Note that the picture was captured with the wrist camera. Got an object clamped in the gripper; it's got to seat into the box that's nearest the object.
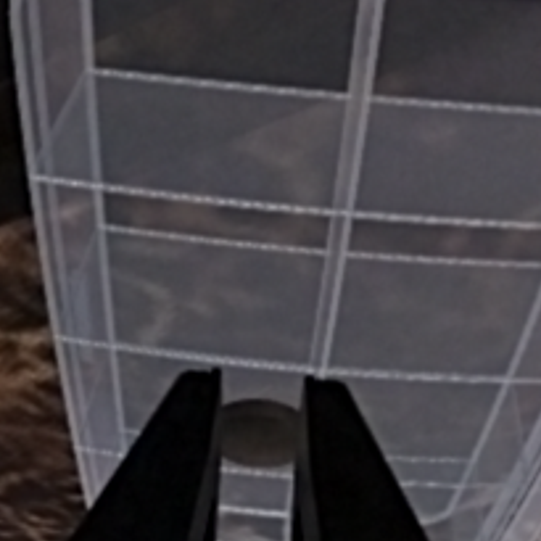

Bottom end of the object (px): (260, 418)
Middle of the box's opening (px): (188, 416)
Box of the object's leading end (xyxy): [211, 390, 310, 444]
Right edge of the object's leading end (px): (310, 423)
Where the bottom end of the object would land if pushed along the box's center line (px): (261, 413)
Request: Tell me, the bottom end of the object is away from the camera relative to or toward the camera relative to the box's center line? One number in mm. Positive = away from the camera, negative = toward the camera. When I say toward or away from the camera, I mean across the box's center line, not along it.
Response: -3
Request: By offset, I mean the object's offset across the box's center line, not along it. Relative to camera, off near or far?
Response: Near
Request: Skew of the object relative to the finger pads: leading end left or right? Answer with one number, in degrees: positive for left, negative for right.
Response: -2
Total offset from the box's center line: 9 mm
